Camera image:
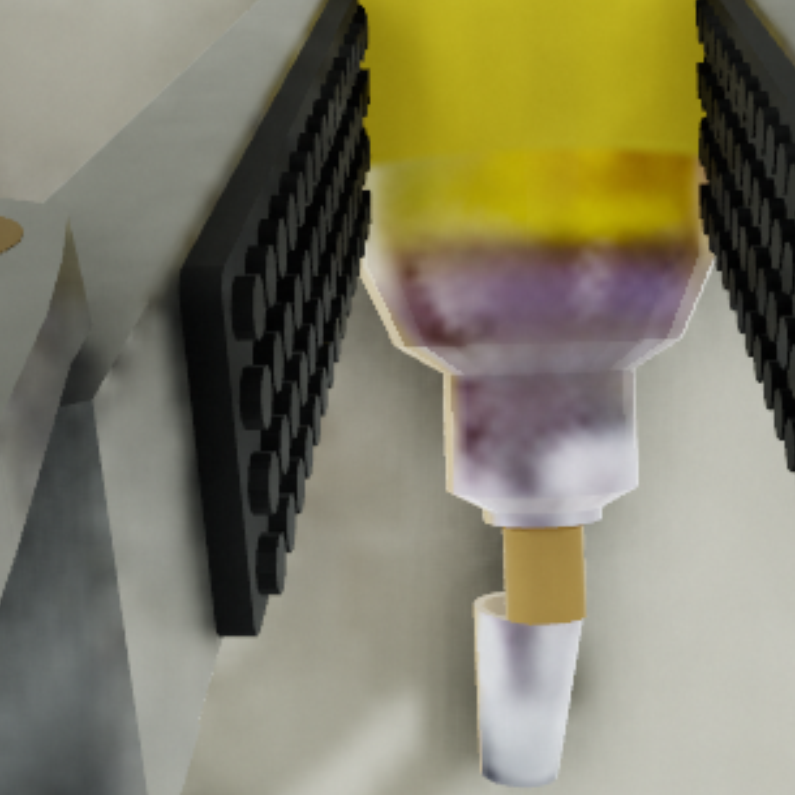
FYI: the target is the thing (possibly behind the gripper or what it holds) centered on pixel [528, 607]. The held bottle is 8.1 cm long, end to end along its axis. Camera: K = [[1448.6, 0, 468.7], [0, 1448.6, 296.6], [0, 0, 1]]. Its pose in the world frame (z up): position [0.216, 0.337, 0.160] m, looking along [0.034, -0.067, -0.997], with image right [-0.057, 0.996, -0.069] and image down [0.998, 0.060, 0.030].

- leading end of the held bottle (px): (546, 616)
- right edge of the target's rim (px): (573, 610)
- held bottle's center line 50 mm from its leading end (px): (529, 69)
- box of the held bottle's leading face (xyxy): [505, 608, 587, 625]
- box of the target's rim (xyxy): [484, 594, 573, 620]
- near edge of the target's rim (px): (527, 620)
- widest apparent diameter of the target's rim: 90 px
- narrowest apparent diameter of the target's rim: 25 px
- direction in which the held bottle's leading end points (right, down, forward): [0.03, 1.00, -0.02]
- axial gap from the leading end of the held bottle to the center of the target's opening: 1.6 mm
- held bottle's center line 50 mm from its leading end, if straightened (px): (579, 63)
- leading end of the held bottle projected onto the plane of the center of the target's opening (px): (545, 633)

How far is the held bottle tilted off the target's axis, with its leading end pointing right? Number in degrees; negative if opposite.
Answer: +5

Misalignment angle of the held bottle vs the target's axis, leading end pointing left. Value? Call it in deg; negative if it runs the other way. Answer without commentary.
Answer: -5

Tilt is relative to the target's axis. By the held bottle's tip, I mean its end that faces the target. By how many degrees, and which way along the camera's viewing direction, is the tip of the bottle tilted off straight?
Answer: 5° toward the camera

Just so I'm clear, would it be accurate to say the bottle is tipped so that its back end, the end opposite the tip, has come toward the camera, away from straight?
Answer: No

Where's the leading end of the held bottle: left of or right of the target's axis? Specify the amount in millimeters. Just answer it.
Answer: right, 1.7 mm

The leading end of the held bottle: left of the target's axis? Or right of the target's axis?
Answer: right

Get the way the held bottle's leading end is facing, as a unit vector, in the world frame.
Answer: [0.99, 0.09, 0.05]

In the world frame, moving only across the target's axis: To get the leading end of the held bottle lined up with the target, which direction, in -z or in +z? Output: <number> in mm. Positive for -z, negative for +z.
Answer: +8.3

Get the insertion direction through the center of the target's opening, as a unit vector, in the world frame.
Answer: [1.00, 0.00, -0.03]

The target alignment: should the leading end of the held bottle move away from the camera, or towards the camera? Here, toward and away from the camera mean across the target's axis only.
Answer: away
